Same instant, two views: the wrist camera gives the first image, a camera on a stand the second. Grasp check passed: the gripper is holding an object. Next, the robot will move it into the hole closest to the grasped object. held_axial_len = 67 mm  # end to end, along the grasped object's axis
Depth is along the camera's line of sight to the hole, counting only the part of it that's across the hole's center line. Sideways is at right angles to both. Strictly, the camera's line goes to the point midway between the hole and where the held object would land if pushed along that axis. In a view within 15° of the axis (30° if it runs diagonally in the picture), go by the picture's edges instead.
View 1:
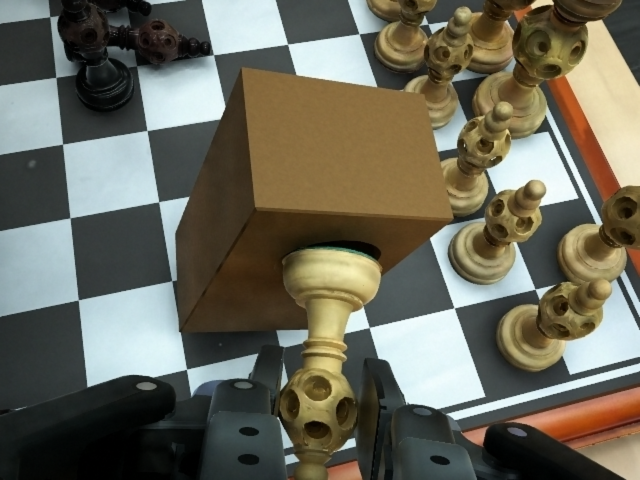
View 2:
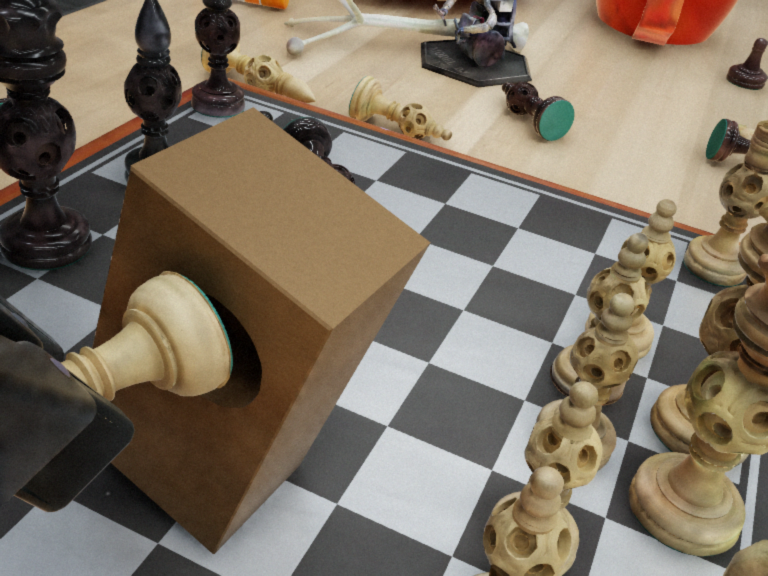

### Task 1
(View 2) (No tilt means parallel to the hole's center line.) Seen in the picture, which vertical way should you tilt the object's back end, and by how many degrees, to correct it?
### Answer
Down, 8.9°
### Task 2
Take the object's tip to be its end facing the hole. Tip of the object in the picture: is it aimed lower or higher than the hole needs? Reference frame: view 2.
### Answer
lower
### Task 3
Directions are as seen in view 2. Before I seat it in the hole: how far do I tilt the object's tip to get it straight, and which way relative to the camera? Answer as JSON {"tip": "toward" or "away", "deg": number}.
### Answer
{"tip": "away", "deg": 8.9}
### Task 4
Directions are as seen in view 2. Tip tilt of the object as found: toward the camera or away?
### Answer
As found, the tip is tilted 8.9° toward the camera.
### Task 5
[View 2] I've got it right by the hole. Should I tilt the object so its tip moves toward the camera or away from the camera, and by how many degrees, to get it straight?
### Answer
Tip away from the camera, 8.9°
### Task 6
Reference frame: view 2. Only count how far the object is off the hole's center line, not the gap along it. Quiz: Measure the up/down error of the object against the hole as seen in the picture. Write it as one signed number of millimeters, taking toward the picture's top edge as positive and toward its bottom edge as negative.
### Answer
+5 mm
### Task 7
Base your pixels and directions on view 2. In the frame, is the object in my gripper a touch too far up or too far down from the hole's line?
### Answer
up
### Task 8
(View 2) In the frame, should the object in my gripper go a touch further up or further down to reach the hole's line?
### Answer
down
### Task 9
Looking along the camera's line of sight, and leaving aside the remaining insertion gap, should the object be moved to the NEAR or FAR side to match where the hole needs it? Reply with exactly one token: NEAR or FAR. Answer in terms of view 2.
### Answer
FAR
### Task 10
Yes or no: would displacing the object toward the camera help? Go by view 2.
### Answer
No
